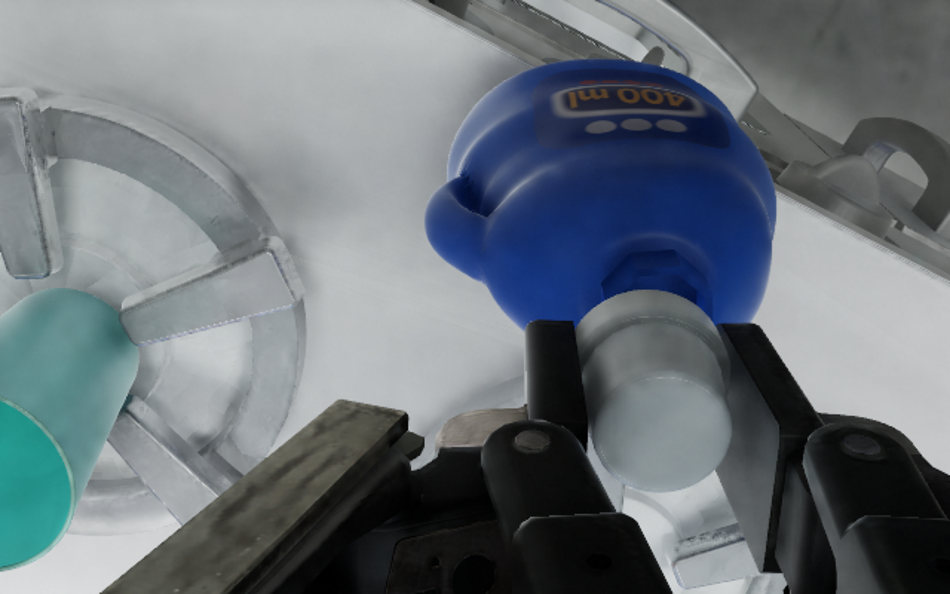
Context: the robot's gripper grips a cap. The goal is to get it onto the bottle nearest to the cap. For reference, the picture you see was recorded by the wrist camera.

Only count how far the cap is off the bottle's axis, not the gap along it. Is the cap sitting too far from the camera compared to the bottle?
No

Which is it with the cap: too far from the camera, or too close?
Too close to the camera, 2.3 mm.

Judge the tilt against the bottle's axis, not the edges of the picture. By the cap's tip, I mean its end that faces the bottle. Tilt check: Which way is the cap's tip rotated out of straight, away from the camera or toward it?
The tip is rotated 2° away from the camera.

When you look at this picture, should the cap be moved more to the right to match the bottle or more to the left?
right

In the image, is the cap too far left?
Yes

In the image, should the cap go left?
No
